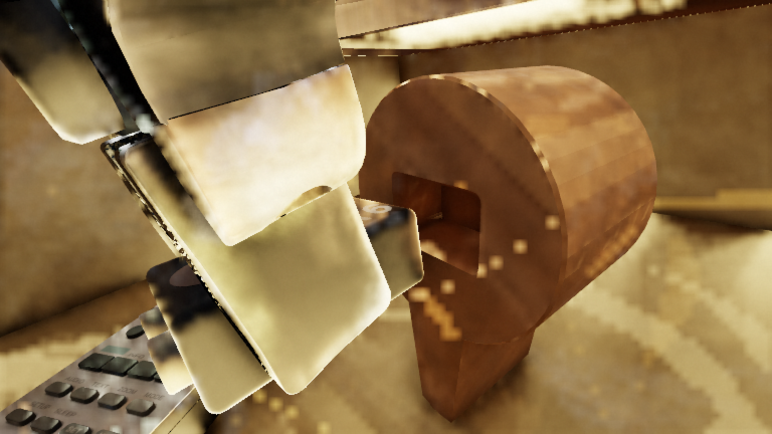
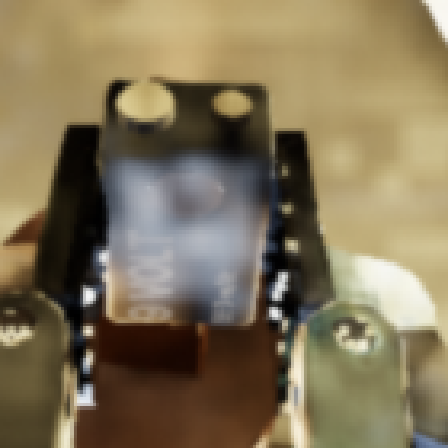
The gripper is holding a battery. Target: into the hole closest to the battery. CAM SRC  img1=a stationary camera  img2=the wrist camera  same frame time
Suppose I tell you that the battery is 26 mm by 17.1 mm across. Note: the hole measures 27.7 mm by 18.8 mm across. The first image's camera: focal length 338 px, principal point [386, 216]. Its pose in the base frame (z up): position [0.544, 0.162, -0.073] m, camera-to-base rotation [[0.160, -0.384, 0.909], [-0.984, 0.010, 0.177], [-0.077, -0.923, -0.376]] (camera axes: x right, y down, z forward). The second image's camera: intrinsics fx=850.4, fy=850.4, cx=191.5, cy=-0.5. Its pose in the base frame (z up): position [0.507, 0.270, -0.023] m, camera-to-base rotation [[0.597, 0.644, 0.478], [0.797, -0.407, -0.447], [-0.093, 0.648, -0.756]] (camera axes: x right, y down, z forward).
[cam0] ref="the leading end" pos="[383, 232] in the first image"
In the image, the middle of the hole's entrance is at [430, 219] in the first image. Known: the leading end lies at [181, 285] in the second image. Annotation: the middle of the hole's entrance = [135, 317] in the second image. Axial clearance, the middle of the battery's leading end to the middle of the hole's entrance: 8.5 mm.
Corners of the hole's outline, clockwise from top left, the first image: [390, 169], [481, 193], [478, 278], [395, 237]
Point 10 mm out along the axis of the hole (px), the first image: [397, 232]
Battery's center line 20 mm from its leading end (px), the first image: [309, 269]
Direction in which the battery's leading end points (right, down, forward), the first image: [0.73, -0.34, 0.59]
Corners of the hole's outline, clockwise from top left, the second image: [73, 262], [212, 284], [203, 378], [51, 354]
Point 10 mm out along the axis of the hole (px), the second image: [139, 289]
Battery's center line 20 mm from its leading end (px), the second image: [183, 218]
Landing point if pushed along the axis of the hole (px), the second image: [176, 309]
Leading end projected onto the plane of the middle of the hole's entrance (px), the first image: [410, 222]
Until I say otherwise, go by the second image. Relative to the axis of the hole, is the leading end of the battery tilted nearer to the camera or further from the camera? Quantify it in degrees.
2° nearer
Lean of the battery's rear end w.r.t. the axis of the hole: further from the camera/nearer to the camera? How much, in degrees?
2° further
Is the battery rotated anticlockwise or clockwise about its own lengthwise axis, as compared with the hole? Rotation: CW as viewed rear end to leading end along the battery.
Anticlockwise
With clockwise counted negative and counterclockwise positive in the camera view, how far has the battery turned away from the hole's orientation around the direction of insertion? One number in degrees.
+5°
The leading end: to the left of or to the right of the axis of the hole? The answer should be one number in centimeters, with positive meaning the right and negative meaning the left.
0.7
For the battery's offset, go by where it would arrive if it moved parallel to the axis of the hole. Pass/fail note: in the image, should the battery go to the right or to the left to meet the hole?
To the left
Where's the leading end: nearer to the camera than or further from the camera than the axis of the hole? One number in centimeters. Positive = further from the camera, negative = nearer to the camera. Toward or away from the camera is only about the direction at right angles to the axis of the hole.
0.3
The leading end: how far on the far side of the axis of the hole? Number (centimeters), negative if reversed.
0.3
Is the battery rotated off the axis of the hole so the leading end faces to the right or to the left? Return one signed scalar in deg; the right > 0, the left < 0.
5
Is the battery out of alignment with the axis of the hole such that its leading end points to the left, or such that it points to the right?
Right
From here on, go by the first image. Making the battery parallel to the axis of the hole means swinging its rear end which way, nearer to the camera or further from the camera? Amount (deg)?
3° further
